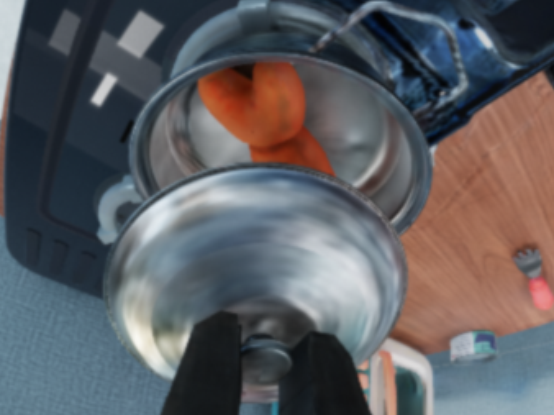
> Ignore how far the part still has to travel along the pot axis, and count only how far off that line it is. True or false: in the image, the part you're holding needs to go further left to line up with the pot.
False
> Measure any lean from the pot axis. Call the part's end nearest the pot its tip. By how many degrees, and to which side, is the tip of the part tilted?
8° to the left
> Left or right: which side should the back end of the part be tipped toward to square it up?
Left
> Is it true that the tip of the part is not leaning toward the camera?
Yes
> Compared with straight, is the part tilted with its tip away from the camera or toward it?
It's tilted with its tip away from the camera.
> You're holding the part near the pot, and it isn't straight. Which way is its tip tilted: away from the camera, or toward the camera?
away
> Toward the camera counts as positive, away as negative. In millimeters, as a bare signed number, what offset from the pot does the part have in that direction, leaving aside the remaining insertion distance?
-13.7
